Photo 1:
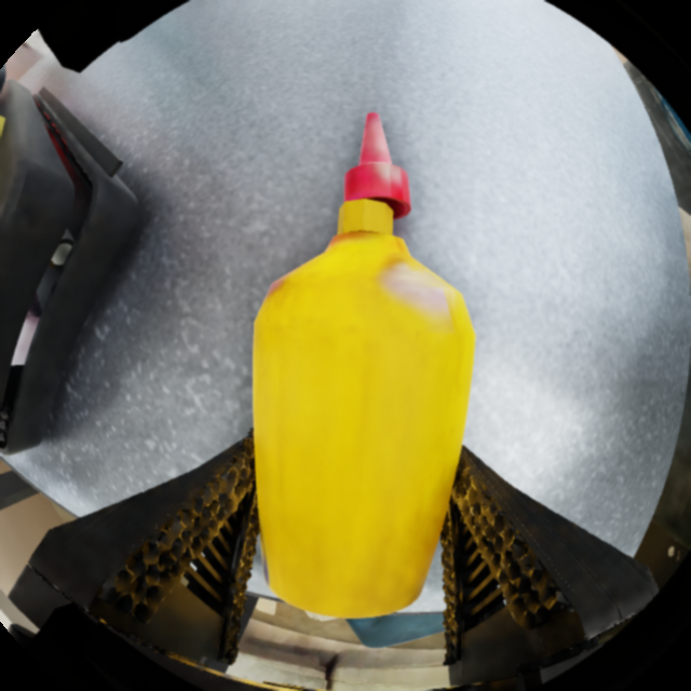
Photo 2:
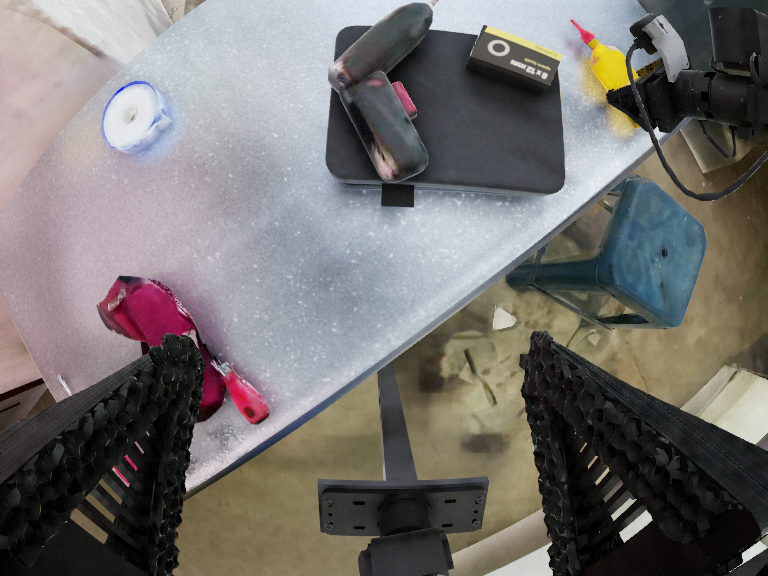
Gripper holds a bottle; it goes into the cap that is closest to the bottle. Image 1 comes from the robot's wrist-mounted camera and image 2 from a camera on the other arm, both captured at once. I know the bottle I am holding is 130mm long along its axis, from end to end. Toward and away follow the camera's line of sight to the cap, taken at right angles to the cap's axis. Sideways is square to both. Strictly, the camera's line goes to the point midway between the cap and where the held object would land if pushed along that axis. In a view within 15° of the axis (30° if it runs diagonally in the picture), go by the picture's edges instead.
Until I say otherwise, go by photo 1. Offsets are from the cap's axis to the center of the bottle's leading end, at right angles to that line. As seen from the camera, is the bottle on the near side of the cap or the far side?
near
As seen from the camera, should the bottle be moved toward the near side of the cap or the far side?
far
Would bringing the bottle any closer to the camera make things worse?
Yes
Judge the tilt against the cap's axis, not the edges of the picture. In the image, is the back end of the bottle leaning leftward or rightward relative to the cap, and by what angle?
Leftward, 3.2°
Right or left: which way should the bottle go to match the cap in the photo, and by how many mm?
Right, 3.4 mm
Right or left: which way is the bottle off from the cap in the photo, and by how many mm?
Left, 3.4 mm
